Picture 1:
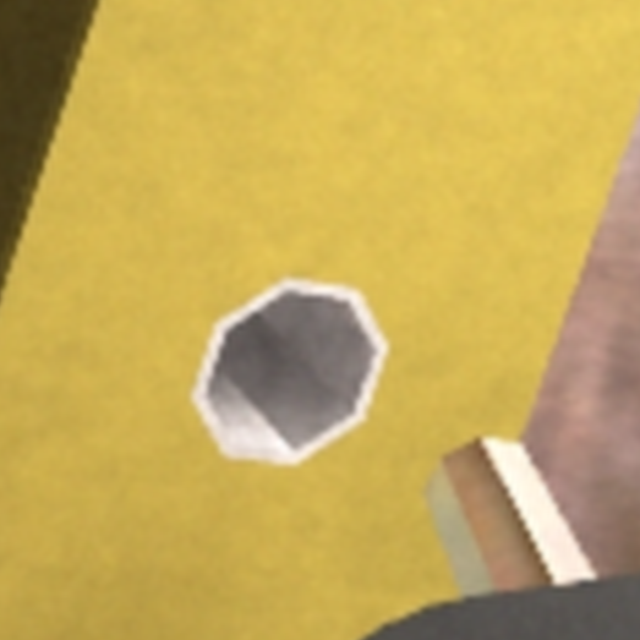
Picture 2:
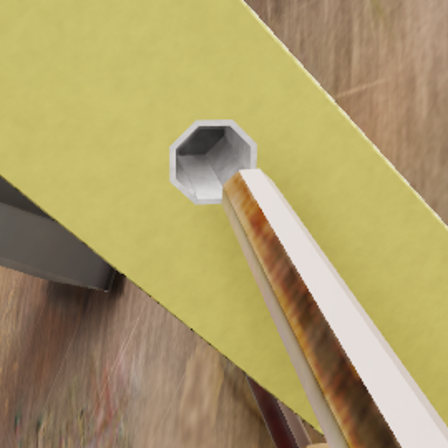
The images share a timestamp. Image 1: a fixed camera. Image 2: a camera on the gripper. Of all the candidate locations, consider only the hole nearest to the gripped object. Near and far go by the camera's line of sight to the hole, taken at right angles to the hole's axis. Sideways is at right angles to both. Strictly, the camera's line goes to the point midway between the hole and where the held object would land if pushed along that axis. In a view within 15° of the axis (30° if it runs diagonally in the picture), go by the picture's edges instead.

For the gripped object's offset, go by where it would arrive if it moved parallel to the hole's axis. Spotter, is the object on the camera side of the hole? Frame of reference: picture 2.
Yes

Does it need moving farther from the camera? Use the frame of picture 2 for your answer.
Yes.

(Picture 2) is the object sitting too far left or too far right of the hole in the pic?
too far right

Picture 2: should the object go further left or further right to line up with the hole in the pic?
further left

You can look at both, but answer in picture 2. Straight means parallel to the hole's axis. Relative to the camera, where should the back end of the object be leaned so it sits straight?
Toward the camera
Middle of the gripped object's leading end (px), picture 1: (479, 482)
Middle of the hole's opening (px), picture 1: (290, 372)
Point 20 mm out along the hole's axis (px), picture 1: (447, 543)
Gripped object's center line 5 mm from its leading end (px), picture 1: (507, 544)
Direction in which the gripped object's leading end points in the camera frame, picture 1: [-0.33, -0.59, 0.74]
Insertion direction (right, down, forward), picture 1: [-0.47, -0.41, 0.78]
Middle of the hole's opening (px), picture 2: (213, 162)
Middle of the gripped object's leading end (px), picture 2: (246, 191)
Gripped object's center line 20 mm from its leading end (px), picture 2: (313, 309)
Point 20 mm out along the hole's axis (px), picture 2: (251, 231)
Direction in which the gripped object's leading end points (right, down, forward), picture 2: [-0.39, -0.69, 0.61]
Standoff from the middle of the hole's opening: 17.2 mm
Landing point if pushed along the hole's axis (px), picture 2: (214, 136)
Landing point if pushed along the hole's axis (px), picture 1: (343, 338)

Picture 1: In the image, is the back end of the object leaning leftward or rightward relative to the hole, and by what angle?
Leftward, 13°

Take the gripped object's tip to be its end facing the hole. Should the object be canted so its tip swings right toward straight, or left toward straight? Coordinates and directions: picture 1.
Left
